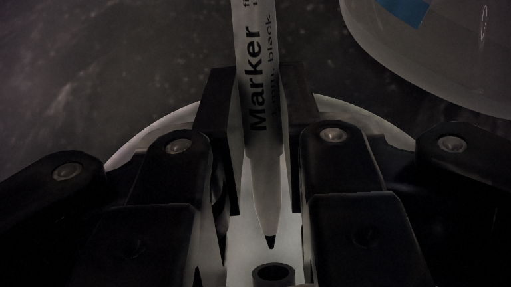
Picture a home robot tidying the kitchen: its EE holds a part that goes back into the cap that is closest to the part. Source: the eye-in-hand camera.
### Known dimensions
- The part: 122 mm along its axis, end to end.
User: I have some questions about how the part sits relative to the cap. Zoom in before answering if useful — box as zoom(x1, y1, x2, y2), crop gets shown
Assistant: zoom(220, 147, 360, 287)
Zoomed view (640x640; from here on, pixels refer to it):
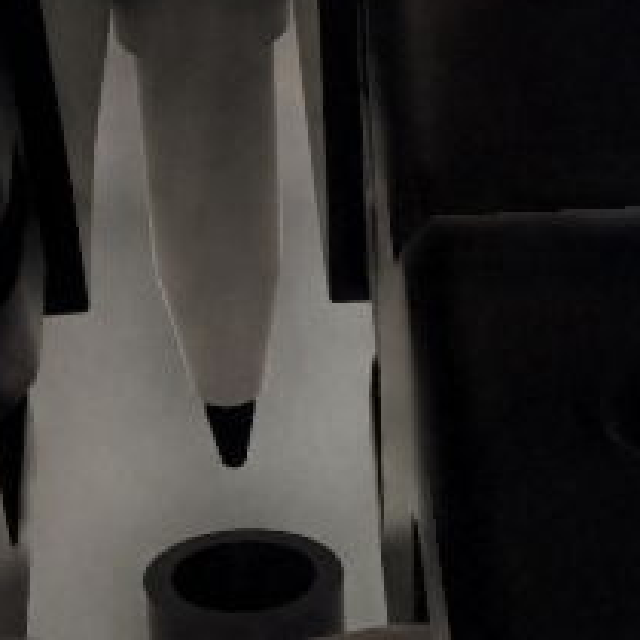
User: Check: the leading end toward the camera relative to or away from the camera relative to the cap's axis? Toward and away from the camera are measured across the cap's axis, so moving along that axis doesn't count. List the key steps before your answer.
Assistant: Leading end at (234, 466), cap at (243, 575)
Gap along the axis ≈ 3.0 mm
Pushed straight in, it lands at (237, 507)
Its miss has a component of 68.4 px away from the camera
Scale that way ≈ 7.08 px/mm
Offset = 68.4 / 7.08 = 9.7 mm
=> Away
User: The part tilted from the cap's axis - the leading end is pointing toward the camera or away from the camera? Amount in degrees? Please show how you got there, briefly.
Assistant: If it were straight, the part would be seen about 65° from end-on
It's seen about 49° from end-on
Its back end leans 65 - 49 = 16° toward the camera, so its leading end points away from the camera
=> Away, 16°
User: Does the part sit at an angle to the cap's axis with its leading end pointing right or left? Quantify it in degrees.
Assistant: Right, 1°
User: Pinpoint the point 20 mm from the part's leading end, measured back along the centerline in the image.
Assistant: (216, 225)
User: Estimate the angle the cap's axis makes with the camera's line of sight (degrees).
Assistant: 62°
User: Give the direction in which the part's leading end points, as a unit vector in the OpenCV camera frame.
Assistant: [0.07, 0.88, 0.46]
